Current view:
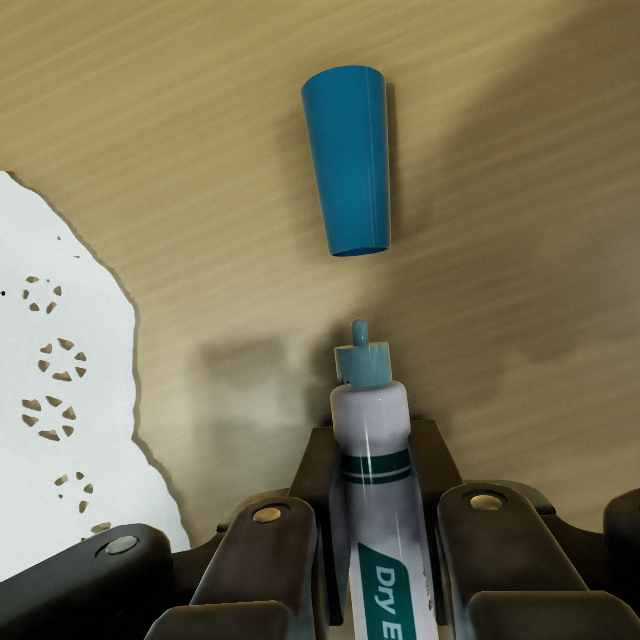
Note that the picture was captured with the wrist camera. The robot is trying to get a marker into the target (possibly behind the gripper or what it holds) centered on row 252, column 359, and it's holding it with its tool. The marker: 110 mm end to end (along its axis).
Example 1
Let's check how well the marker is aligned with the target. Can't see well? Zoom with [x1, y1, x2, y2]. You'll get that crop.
[160, 200, 480, 520]
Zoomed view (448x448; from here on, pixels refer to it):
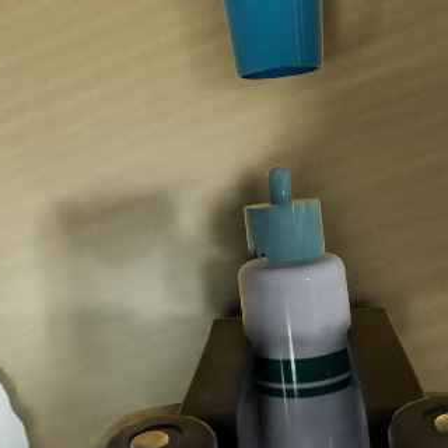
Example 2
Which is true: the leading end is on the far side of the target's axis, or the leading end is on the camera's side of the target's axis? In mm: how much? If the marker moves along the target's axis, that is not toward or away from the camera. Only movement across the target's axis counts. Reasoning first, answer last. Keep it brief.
Leading end at (277,166), target at (279,72)
Gap along the axis ≈ 14.0 mm
Pushed straight in, it lands at (267,75)
Its miss has a component of 1.6 px away from the camera
Scale that way ≈ 0.79 px/mm
Offset = 1.6 / 0.79 = 2.0 mm
So: far side, 2.0 mm
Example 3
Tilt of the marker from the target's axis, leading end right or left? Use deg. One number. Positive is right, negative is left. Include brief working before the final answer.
Leading end at (277,166)
30 mm back along its center line: (299,359)
If it were straight, that would be at (297,358)
The difference has a component of 2.3 px right
At about 6.48 px/mm, that's 2.3 / 6.48 = 0.4 mm
Its rear end leans asin(0.4 / 30) = 1° that way, so its leading end points left
So: -1
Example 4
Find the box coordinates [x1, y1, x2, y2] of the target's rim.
[241, 65, 319, 79]
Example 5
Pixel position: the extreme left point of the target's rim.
(240,77)
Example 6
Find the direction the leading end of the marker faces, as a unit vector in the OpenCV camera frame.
[-0.12, -0.99, 0.00]
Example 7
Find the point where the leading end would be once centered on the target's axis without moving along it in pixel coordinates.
(289,165)
